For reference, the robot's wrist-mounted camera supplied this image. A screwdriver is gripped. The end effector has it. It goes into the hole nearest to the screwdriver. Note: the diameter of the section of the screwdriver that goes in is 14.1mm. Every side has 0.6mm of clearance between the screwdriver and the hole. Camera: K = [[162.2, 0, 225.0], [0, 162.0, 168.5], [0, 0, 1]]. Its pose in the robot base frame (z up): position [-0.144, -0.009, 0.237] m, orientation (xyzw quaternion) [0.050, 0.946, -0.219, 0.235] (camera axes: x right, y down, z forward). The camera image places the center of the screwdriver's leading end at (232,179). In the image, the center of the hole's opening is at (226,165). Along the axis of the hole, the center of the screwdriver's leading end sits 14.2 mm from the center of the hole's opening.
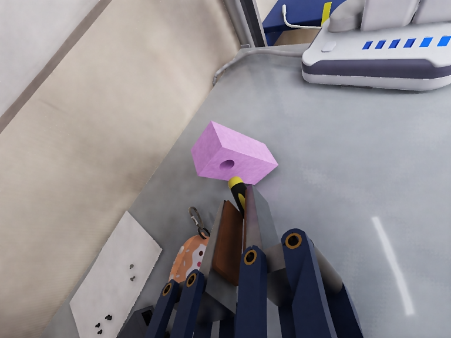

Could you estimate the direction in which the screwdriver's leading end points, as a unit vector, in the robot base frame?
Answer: [0.44, -0.89, 0.07]

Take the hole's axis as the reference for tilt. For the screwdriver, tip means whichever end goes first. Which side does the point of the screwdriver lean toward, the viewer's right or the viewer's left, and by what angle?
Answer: The viewer's left, 6.2°

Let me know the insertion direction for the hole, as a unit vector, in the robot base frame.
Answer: [0.36, -0.93, 0.00]

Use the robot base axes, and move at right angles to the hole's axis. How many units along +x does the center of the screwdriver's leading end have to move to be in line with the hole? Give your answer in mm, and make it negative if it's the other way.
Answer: -1

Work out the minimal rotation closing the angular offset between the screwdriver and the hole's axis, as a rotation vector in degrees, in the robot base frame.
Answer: [4, 1, -5]

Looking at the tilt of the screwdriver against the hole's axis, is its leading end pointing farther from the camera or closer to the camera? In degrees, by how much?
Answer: closer, 2.5°

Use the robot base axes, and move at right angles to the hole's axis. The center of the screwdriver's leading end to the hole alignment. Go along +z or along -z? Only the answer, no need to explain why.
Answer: +z

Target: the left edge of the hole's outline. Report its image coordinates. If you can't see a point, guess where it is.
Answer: (219,168)

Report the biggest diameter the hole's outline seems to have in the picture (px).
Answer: 16 px

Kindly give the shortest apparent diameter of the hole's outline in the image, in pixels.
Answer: 9 px

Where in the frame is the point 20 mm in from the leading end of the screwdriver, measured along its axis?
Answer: (243,197)

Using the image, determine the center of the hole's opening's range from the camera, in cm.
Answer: 15.4 cm

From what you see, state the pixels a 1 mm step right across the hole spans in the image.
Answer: 1.1

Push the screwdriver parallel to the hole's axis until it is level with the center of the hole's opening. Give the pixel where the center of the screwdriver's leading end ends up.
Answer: (227,167)

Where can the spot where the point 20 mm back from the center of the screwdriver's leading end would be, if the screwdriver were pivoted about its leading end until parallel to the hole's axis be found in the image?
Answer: (240,197)
